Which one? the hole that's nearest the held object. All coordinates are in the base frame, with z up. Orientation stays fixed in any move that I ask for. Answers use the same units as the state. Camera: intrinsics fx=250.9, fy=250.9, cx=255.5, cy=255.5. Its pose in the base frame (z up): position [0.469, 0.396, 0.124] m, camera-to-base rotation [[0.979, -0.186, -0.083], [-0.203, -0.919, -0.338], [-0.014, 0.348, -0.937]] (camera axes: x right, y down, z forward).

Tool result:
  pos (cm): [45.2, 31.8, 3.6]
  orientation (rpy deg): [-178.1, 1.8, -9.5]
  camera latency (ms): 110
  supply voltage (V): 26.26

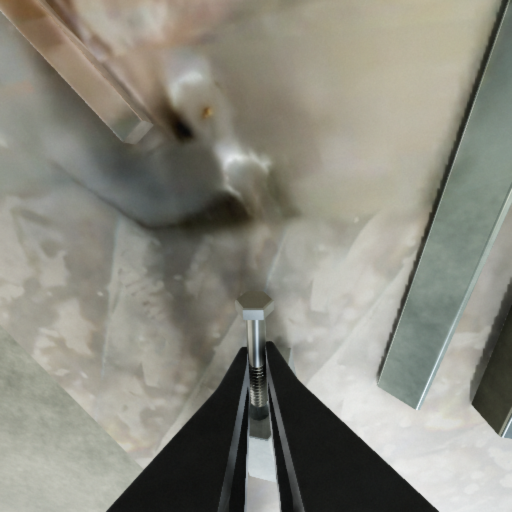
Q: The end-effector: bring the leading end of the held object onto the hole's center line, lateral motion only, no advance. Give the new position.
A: [45.2, 31.8, 3.8]
